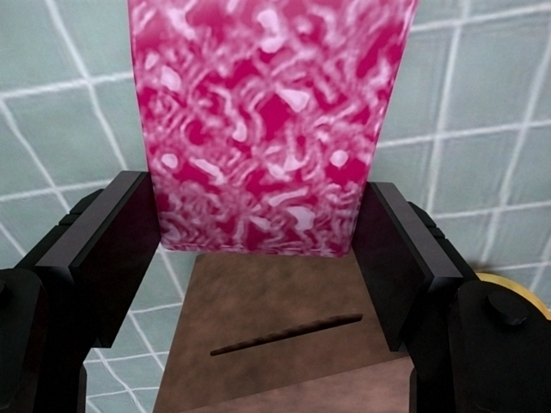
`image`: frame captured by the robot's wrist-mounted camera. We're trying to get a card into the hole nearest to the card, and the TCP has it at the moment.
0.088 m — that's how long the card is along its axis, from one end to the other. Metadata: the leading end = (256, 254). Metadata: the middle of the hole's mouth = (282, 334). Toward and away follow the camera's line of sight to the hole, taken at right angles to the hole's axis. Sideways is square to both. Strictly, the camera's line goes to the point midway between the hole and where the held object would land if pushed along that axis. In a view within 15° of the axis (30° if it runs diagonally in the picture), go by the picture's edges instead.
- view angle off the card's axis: 49°
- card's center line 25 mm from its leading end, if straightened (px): (218, 188)
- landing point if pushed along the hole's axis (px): (299, 328)
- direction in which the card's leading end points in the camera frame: [-0.10, 0.84, 0.53]
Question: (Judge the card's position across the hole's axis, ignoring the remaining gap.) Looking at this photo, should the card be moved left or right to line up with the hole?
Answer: It should be moved left.
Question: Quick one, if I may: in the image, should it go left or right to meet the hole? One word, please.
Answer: left
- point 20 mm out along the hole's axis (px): (261, 301)
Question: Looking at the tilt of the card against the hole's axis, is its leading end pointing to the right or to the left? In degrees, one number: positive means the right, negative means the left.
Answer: -25
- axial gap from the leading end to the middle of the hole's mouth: 40.1 mm
